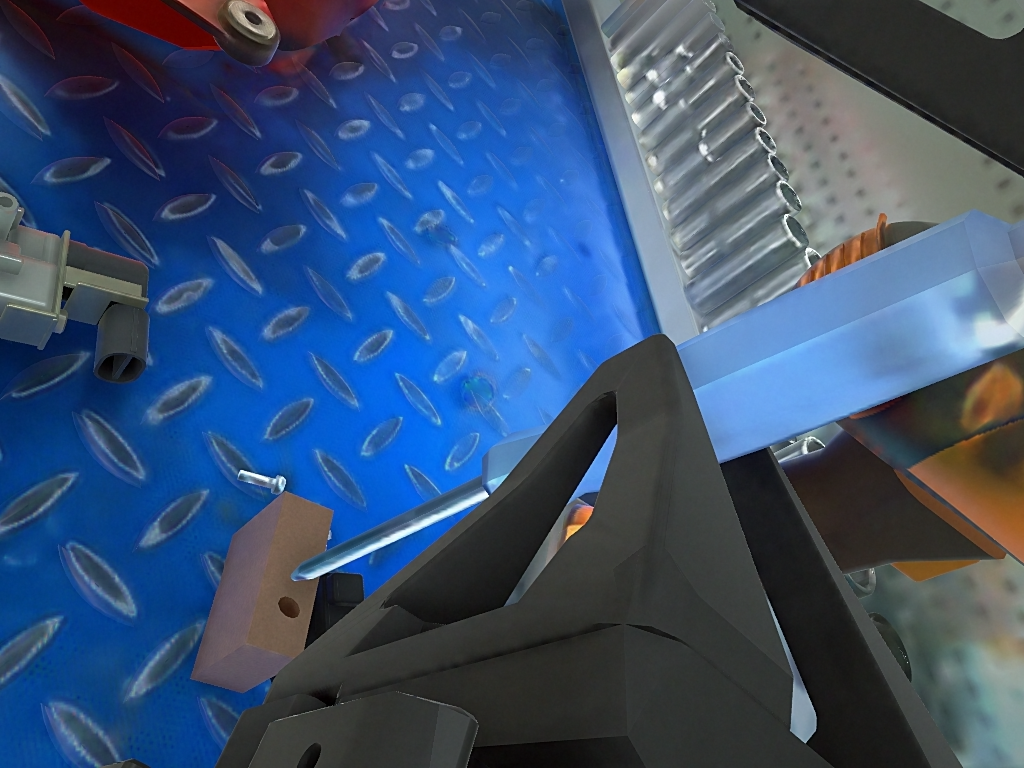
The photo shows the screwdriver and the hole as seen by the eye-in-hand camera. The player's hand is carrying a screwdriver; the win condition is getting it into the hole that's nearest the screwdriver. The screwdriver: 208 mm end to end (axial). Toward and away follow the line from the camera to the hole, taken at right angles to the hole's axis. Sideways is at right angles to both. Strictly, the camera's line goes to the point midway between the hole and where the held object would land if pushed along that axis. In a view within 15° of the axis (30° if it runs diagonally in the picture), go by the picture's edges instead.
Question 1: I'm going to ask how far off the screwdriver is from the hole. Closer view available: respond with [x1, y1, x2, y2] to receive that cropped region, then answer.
[220, 530, 340, 650]
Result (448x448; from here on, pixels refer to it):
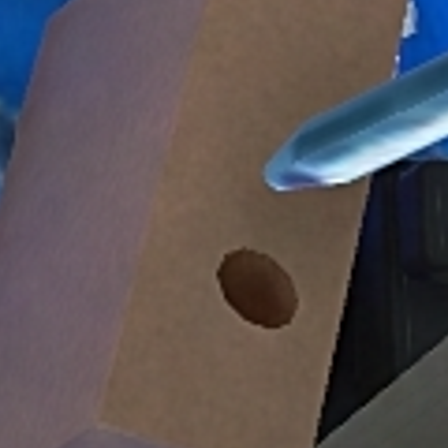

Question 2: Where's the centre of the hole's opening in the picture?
(258, 288)

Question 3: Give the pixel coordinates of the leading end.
(275, 176)

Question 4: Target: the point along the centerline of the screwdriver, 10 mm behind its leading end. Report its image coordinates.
(340, 148)

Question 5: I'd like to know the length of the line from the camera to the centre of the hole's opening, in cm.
26.0 cm

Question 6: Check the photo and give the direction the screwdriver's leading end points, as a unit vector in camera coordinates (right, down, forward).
[-0.66, 0.36, 0.66]

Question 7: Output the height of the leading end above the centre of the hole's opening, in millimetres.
9 mm

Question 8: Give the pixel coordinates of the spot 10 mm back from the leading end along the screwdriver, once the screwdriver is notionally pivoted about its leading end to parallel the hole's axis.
(336, 133)

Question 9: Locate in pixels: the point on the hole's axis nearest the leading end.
(309, 254)

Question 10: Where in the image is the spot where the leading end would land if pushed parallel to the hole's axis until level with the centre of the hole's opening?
(224, 211)

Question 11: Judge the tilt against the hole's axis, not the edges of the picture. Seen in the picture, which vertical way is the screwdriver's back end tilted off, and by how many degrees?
Down, 6°

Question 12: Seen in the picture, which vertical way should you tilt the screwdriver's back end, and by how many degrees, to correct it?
Up, 6°

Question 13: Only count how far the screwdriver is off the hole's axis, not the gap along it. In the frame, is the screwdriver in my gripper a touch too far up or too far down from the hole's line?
up

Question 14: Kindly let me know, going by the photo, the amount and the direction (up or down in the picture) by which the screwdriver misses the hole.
Up, 6 mm
